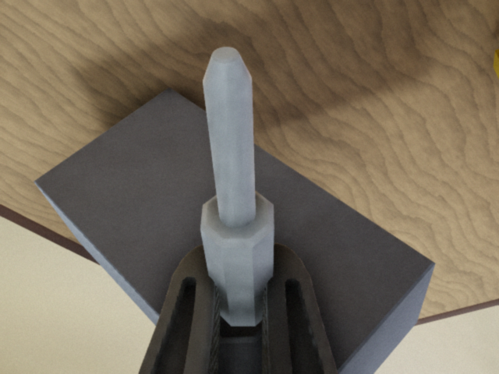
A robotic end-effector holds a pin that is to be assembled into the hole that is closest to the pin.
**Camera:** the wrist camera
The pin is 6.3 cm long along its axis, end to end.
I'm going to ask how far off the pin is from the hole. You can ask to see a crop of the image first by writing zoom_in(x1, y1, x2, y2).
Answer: zoom_in(110, 84, 400, 374)
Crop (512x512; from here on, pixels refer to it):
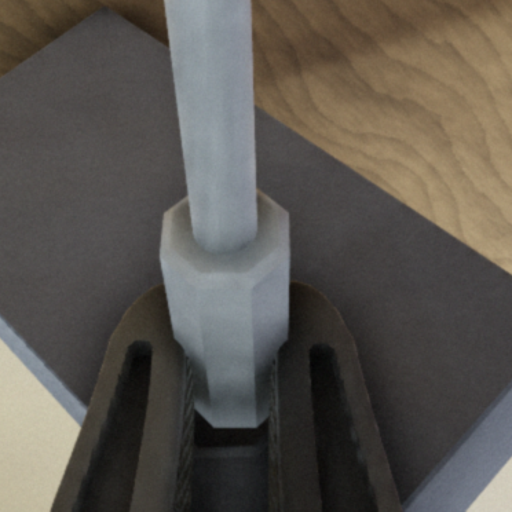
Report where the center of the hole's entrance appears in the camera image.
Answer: [227, 383]
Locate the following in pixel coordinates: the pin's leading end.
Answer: [236, 383]
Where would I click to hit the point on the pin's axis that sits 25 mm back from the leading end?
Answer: [228, 268]
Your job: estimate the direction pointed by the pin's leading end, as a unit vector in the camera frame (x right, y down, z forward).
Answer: [0.03, 0.63, 0.77]
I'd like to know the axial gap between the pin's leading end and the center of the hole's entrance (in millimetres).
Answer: 5.4
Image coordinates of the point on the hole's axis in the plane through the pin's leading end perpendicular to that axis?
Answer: [220, 364]
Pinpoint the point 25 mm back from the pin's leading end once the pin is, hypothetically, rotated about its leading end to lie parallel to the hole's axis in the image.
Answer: [200, 273]
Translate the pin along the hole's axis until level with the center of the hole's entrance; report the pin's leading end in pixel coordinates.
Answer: [242, 402]
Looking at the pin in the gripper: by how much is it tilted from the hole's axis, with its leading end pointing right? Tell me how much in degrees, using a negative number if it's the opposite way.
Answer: -6.2
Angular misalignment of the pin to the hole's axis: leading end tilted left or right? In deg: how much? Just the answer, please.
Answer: 6.2 deg left
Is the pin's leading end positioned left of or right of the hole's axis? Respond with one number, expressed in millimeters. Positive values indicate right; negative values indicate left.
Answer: 1.1
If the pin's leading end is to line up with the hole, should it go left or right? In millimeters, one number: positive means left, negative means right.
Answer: 1.1
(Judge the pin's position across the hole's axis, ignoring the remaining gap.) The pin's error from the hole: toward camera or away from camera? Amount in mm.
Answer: Toward camera, 3.2 mm.
